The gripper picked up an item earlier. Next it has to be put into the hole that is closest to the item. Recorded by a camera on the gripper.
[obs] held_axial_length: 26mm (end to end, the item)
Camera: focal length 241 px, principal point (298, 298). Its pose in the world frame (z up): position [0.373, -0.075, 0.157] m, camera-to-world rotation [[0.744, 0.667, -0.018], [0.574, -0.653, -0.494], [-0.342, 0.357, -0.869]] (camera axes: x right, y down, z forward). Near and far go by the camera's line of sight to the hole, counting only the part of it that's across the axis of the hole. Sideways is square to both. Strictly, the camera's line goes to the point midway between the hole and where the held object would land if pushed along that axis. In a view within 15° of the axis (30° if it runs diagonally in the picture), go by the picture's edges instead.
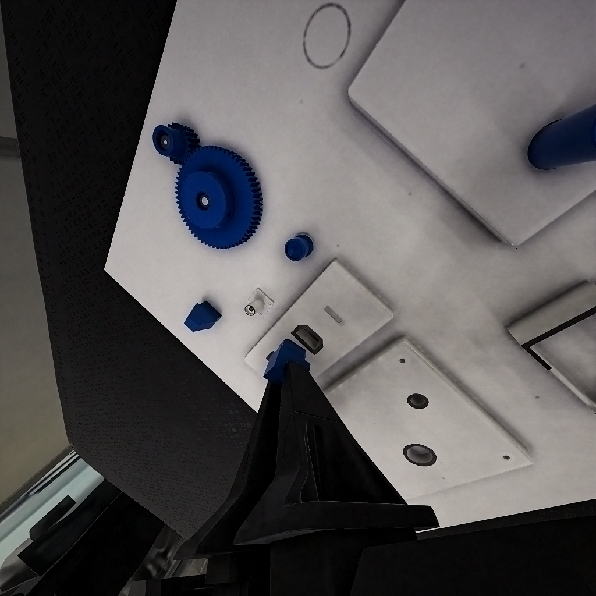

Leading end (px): (293, 348)
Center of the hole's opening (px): (308, 338)
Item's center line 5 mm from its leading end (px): (292, 353)
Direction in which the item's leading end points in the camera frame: [0.18, -0.51, 0.84]
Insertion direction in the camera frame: [0.34, -0.36, 0.87]
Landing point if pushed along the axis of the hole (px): (305, 331)
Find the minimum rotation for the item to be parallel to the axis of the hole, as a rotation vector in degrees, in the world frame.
[-1, -13, 0]
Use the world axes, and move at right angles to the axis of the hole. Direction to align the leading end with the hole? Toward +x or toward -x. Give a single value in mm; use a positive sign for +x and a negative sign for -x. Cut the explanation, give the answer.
5.5
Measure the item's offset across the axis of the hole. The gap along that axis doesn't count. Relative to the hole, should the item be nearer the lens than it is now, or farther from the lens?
Farther
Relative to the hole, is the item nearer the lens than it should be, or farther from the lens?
Nearer
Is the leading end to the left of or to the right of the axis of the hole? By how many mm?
4.9 mm left
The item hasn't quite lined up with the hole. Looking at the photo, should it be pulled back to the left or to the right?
It should be pulled back to the right.
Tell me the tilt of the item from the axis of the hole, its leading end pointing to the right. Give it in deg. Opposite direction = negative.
-13
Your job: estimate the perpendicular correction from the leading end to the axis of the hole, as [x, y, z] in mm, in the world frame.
[5.5, -2.7, 0.0]
